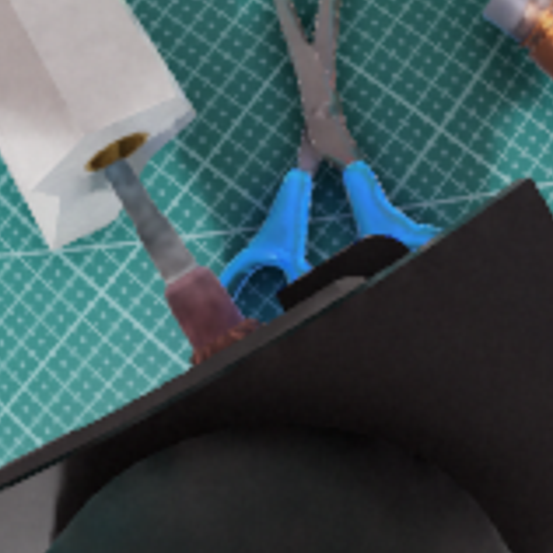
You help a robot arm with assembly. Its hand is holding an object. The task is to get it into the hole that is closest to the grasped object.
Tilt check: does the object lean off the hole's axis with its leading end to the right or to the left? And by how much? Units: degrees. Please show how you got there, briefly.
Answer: Leading end at [113, 163]
30 mm back along its center line: [182, 275]
If it were straight, that would be at [178, 277]
The difference has a component of 4.7 px to the right
At about 4.47 px/mm, that's 4.7 / 4.47 = 1.1 mm
Its back end leans asin(1.1 / 30) = 2° that way, so its leading end points to the left
So: left, 2°
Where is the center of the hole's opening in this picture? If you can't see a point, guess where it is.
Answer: [117, 152]
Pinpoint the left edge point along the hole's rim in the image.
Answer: [90, 167]
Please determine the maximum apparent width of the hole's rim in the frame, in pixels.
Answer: 62 px
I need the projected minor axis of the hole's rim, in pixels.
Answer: 17 px
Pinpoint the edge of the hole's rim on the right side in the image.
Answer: [143, 136]
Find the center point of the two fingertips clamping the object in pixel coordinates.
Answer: [288, 428]
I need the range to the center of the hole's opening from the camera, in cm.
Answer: 16.7 cm
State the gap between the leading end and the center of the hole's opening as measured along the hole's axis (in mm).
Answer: 1.9 mm
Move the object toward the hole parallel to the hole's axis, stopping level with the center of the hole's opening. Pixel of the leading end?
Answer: [109, 156]
